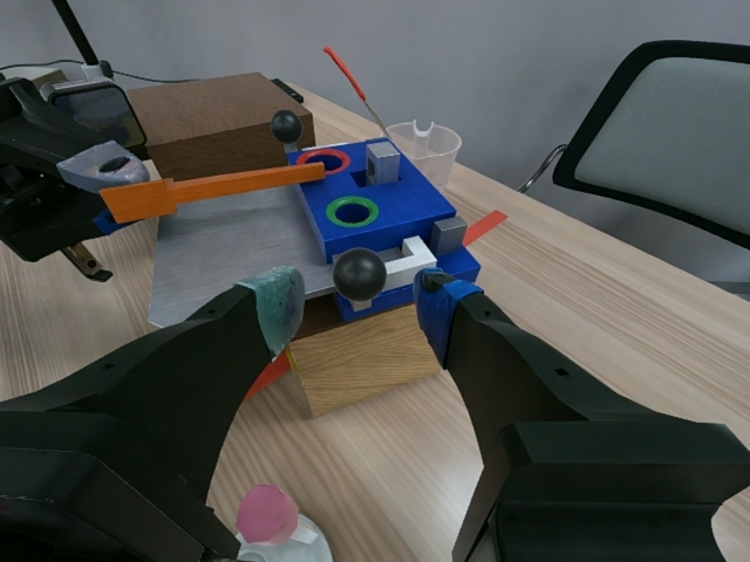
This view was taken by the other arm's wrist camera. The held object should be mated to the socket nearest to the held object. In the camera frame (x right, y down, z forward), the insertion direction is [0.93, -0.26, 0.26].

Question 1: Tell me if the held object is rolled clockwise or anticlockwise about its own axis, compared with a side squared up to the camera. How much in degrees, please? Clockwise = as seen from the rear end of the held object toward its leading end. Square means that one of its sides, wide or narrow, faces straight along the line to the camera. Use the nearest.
Hard to tell from this view: probably between 44° clockwise and 8° clockwise. I'd look again from closer, or from another side.

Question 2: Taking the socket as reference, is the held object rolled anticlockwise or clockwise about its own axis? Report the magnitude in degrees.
Unclear from this view: probably between 17° clockwise and 20° anticlockwise. I'd look again from closer, or from another side.

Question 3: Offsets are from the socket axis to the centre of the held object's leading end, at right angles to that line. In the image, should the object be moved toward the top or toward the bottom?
Bottom

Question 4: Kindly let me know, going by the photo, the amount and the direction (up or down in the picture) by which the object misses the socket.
Up, 5 mm

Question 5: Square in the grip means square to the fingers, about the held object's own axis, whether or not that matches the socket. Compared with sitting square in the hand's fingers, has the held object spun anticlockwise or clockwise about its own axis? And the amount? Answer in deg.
Hard to tell from this view: probably between 6° anticlockwise and 42° anticlockwise. I'd look again from closer, or from another side.

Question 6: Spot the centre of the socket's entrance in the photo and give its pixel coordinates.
[371, 171]

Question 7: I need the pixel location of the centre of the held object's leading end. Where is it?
[324, 170]

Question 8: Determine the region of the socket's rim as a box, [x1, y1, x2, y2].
[368, 157, 374, 184]

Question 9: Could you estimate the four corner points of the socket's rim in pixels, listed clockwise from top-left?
[368, 157], [374, 165], [374, 184], [368, 175]

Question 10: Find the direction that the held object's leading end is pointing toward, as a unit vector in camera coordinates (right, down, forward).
[0.92, -0.26, 0.28]

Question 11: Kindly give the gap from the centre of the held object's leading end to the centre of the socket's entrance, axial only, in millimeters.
26 mm

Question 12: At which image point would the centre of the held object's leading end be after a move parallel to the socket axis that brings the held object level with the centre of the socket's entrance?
[368, 162]
